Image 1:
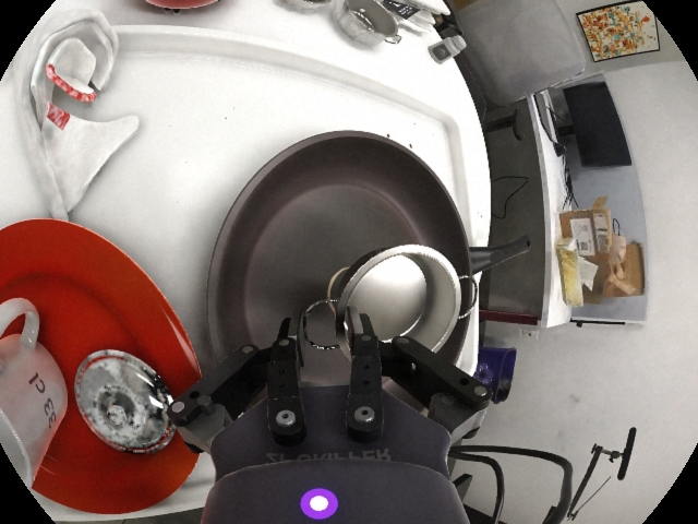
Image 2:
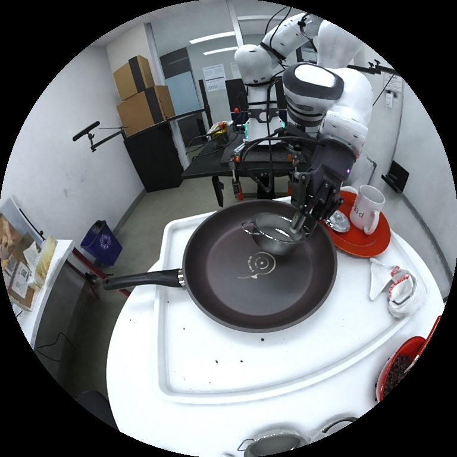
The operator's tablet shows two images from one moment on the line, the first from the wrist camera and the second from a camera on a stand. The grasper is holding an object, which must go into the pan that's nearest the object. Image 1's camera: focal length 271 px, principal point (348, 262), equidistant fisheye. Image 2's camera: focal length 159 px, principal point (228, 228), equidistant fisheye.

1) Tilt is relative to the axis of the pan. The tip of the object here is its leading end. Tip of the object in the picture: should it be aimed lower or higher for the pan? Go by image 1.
lower

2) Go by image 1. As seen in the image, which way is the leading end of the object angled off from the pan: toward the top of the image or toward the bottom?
top

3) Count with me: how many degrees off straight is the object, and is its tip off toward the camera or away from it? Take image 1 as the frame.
16.8 degrees, away from the camera.

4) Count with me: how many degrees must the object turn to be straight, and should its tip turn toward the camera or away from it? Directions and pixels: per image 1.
16.8 degrees, toward the camera.

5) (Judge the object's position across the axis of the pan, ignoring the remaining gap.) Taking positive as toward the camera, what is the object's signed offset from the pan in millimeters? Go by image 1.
+26.9 mm

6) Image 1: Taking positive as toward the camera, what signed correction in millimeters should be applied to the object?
-26.9 mm
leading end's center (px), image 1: (386, 299)
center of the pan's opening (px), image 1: (391, 300)
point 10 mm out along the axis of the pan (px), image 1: (398, 301)
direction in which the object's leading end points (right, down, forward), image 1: [-0.28, -0.22, 0.94]
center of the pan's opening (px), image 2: (259, 248)
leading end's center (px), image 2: (274, 240)
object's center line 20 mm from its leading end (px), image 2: (277, 231)
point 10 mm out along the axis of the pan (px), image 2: (259, 245)
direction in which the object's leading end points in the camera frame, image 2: [-0.15, 0.84, 0.52]
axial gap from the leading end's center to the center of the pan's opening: 21.5 mm
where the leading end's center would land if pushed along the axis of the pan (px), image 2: (273, 247)
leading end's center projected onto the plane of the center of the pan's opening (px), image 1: (368, 297)
